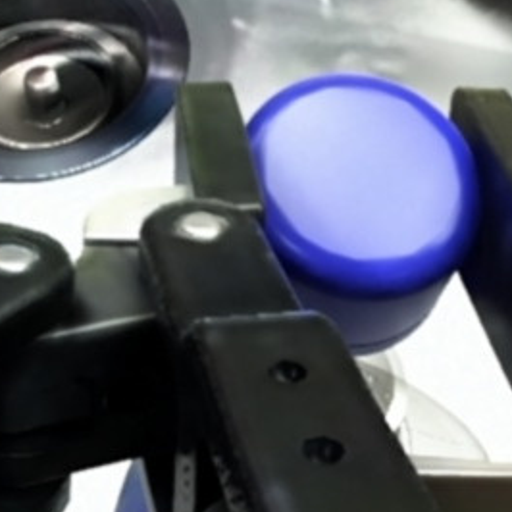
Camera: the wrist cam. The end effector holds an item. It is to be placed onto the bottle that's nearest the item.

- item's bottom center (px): [331, 248]
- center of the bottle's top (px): [321, 379]
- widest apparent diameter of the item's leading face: 231 px
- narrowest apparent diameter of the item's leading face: 202 px
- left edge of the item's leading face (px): [220, 230]
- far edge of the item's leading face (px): [340, 150]
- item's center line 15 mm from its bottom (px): [350, 197]
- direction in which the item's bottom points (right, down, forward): [-0.03, 0.59, 0.81]
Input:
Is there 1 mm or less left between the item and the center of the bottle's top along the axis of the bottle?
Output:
no
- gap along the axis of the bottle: 32 mm
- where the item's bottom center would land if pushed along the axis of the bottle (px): [323, 363]
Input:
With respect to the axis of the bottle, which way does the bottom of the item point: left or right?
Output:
left
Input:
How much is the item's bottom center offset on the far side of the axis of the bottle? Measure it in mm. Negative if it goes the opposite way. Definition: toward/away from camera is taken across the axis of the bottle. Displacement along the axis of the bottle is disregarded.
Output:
3
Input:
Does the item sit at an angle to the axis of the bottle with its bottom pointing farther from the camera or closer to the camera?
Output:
farther
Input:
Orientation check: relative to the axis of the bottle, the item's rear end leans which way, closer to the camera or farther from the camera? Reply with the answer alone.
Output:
closer
